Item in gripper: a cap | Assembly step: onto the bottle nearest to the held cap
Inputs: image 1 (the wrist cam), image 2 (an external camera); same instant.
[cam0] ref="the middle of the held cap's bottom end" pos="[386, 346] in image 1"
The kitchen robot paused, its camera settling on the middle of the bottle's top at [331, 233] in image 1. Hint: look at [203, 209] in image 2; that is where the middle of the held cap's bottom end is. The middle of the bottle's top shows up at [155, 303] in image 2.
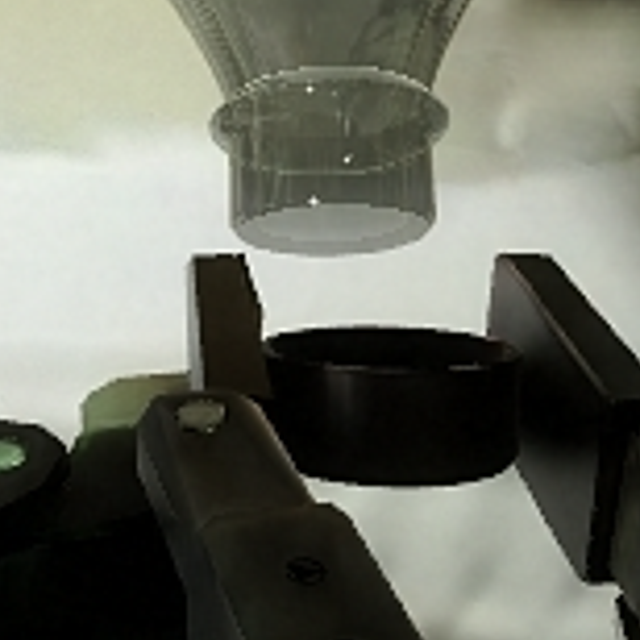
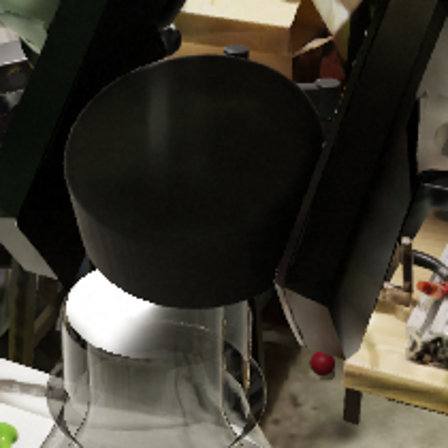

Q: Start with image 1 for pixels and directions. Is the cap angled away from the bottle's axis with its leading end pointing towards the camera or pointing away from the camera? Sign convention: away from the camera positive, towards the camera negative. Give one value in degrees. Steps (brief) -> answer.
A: If it were straight, the cap would be seen about 79° from end-on
It's seen about 100° from end-on
Its back end leans 100 - 79 = 21° away from the camera, so its leading end points towards the camera
=> -21
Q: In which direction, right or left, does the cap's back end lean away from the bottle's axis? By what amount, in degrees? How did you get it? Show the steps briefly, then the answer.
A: Leading end at [386, 346]
10 mm back along its center line: [385, 432]
If it were straight, that would be at [389, 433]
The difference has a component of 3.0 px left
At about 8.86 px/mm, that's 3.0 / 8.86 = 0.3 mm
Its back end leans asin(0.3 / 10) = 2° that way, so its leading end points right
=> 2° left
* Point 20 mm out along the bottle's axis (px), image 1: [335, 400]
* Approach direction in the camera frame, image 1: [0.02, -0.95, 0.33]
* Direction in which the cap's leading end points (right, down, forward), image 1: [0.00, -1.00, -0.04]
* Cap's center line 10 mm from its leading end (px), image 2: [193, 153]
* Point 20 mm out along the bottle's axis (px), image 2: [152, 162]
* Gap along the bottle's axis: 13.9 mm
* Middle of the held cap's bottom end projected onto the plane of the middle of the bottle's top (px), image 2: [202, 305]
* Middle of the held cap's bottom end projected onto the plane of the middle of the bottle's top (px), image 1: [382, 230]
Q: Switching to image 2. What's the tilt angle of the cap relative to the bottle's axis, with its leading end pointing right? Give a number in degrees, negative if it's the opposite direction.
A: 7
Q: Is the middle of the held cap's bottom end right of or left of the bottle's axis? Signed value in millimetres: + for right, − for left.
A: 6.1
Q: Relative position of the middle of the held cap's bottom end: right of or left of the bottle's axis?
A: Right
